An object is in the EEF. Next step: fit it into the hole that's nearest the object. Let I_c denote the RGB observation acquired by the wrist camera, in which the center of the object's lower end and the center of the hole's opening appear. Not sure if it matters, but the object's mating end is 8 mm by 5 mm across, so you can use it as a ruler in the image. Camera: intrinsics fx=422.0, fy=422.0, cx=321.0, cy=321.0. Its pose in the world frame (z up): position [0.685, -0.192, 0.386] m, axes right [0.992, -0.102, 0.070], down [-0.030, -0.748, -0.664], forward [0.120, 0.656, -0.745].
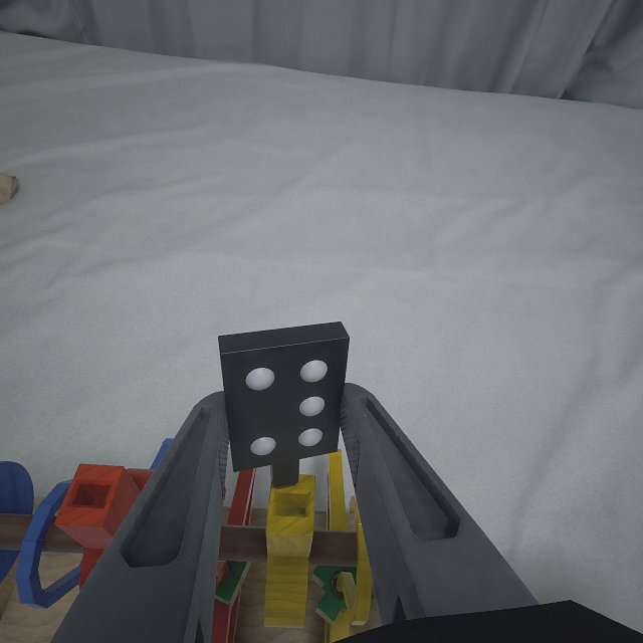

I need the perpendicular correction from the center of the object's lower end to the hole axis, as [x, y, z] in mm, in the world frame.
[2.0, -4.9, 0.0]
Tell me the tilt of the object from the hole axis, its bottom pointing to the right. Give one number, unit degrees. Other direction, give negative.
1
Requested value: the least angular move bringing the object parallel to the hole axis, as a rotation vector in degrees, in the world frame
[14, 0, 0]
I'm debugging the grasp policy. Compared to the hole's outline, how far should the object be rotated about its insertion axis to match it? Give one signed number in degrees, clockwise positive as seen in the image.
16°
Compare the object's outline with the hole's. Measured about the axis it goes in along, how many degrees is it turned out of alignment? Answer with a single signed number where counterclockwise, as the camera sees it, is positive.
+16 degrees
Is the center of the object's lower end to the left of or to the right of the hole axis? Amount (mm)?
2.4 mm left
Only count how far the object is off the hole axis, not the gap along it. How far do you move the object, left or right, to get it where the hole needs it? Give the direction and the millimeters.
2.4 mm right
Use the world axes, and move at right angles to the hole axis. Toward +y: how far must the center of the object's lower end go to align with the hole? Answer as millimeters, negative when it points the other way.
-4.9
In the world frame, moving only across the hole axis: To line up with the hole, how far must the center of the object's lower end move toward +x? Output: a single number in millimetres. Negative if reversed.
2.0
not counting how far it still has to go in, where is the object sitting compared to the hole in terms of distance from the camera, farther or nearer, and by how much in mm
farther, 4.8 mm
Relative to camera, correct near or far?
Near
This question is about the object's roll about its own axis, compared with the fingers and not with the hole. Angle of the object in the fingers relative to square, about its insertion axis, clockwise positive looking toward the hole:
-9°
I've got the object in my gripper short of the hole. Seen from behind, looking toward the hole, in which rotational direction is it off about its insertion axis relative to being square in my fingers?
Counter-clockwise
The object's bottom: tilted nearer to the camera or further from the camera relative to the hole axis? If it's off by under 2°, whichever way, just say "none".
Nearer
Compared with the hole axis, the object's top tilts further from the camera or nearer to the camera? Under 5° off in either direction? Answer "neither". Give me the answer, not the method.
Further
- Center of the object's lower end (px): (284, 483)
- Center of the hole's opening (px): (291, 502)
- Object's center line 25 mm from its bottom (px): (284, 429)
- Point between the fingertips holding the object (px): (284, 404)
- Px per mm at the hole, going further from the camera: 3.4
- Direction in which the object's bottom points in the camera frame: [-0.05, 0.82, 0.57]
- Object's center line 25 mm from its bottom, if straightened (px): (285, 448)
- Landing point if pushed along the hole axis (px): (284, 486)
